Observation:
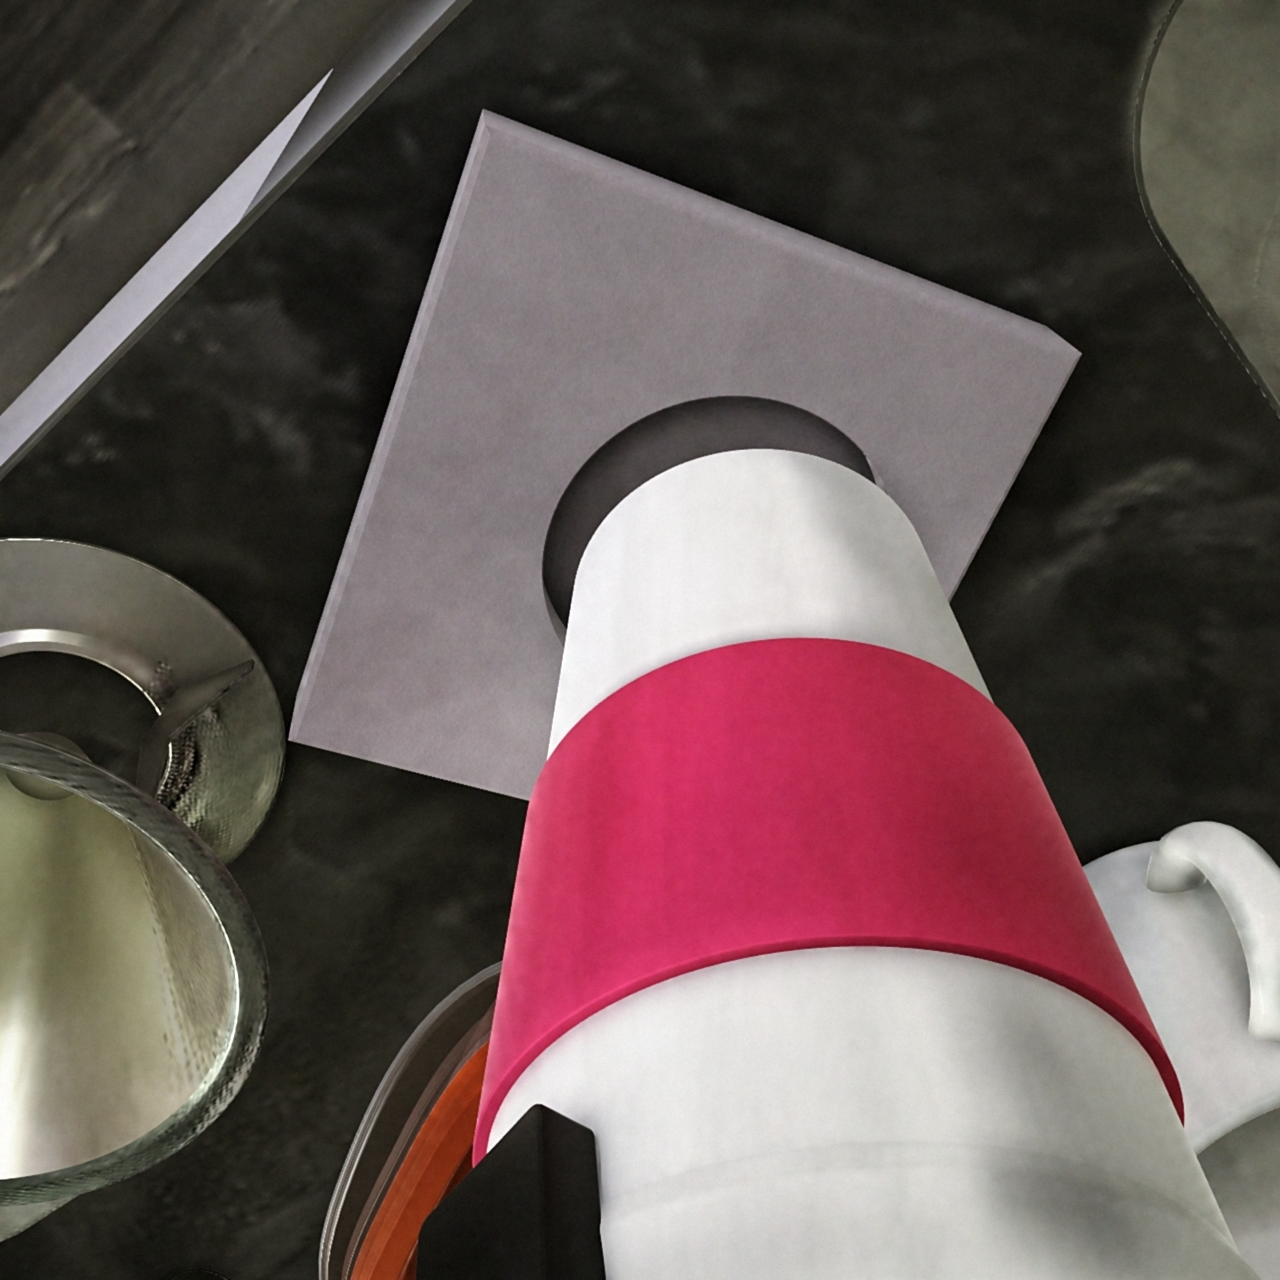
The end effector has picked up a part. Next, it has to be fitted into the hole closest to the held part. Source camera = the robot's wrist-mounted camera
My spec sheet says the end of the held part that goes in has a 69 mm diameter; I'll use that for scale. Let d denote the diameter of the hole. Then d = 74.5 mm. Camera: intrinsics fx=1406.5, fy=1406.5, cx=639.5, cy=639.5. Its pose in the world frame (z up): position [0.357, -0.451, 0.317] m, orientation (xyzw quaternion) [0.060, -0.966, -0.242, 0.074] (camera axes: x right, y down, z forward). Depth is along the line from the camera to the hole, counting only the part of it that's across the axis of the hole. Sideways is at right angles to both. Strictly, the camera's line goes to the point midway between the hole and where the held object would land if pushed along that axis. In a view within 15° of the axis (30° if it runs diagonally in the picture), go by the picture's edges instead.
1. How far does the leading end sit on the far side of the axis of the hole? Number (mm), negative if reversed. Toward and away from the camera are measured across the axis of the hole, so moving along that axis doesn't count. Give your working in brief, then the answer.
Leading end at [750, 600], hole at [721, 568]
Gap along the axis ≈ 24.8 mm
Pushed straight in, it lands at [728, 545]
Its miss has a component of 18.2 px toward the camera
Scale that way ≈ 4.3 px/mm
Offset = 18.2 / 4.3 = 4.2 mm
Final answer: -4.2

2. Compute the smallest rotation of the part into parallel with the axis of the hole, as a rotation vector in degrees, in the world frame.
[9, -4, 0]

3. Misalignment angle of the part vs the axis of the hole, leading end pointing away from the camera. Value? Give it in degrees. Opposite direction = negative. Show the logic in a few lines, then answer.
Leading end at [750, 600]
50 mm back along its center line: [773, 778]
If it were straight, that would be at [807, 741]
The difference has a component of 26.3 px away from the camera
At about 5.07 px/mm, that's 26.3 / 5.07 = 5.2 mm
Its tail end leans asin(5.2 / 50) = 6° that way, so its leading end points toward the camera
Final answer: -6

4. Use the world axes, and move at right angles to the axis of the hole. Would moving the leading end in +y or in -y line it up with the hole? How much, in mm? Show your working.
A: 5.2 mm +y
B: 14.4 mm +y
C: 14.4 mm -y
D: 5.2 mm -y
Move right ≈ -3.0 mm, along [-0.87, -0.50, 0.00]
Move away from the camera ≈ 4.2 mm, along [-0.50, 0.87, 0.00]
y: -3.0 × -0.5 + 4.2 × 0.87 = 5.2 mm
Final answer: A

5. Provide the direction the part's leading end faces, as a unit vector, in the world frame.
[-0.07, -0.16, -0.98]

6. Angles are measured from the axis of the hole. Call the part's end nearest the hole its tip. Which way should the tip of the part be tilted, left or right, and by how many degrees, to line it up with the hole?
Left, 8 degrees
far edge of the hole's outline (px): [776, 707]
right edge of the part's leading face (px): [922, 548]
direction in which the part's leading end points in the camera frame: [-0.01, -0.60, 0.80]
